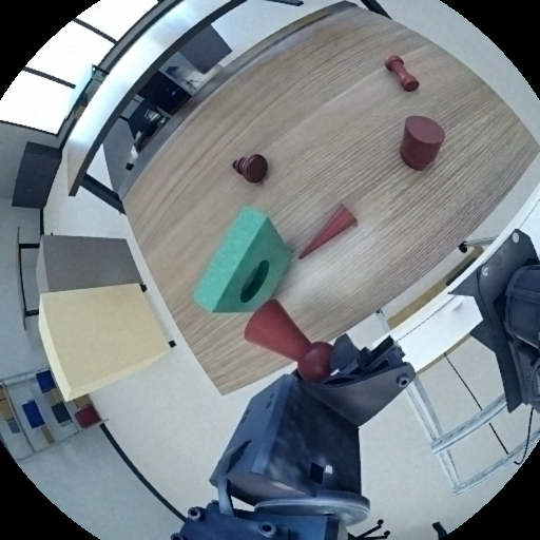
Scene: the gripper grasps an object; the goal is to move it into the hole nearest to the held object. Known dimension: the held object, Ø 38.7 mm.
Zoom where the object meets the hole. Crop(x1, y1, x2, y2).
crop(140, 230, 360, 450)
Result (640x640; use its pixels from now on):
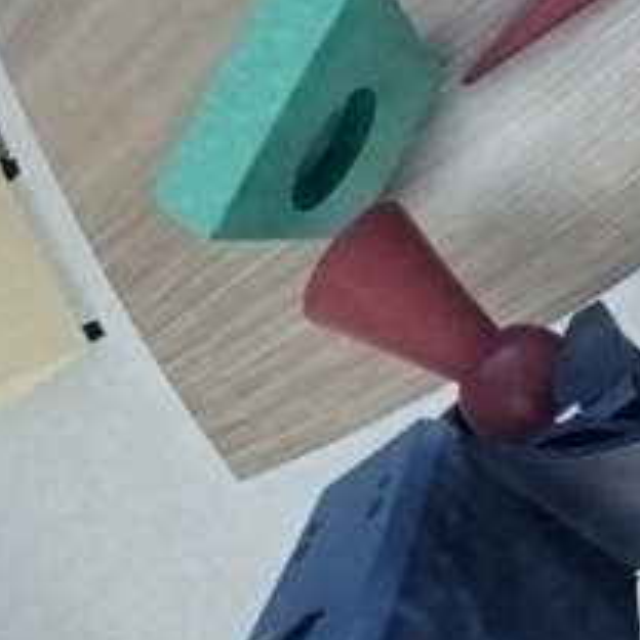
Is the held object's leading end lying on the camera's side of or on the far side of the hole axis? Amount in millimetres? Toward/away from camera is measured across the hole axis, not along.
Can't tell exactly from this view: somewhere between 12.0 mm to the camera's side and 0.0 mm. A closer look or another angle would help.
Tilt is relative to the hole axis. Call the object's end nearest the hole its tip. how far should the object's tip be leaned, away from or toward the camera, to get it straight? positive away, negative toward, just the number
-7°
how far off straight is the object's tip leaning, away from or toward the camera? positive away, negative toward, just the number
+7°
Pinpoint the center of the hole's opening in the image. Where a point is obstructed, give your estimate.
(336, 150)
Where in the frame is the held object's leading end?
(350, 259)
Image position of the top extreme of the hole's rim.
(374, 90)
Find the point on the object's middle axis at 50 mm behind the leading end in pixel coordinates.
(510, 373)
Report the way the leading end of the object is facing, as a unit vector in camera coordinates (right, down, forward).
[-0.77, -0.48, 0.42]
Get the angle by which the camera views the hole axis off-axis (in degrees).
71°
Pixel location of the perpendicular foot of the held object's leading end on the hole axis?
(401, 188)
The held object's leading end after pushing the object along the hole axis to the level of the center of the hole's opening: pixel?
(284, 216)
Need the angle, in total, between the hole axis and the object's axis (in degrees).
8°
